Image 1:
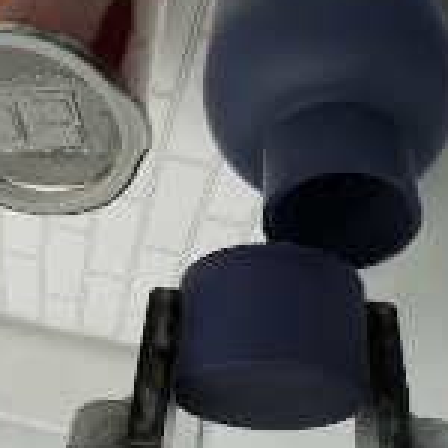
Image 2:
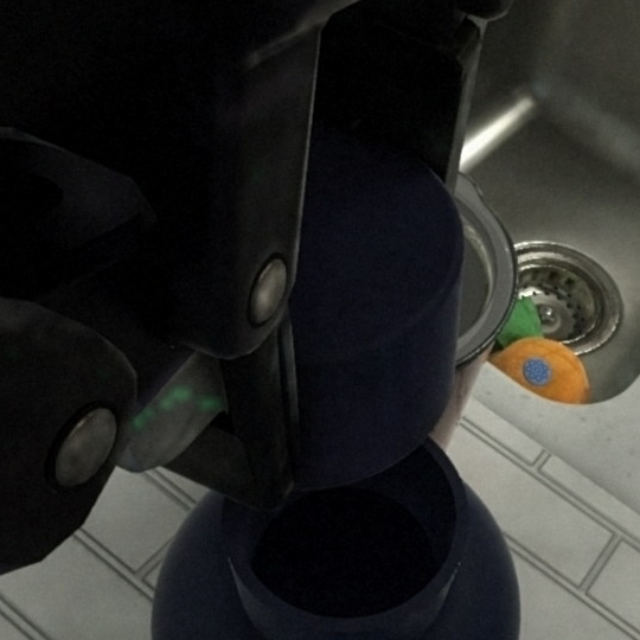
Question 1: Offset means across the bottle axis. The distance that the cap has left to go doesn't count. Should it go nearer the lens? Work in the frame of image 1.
Yes
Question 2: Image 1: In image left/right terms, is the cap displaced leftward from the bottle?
Yes
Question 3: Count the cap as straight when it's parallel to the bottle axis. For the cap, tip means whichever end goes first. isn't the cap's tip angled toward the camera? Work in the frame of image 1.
yes
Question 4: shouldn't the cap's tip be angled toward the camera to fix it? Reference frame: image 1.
no
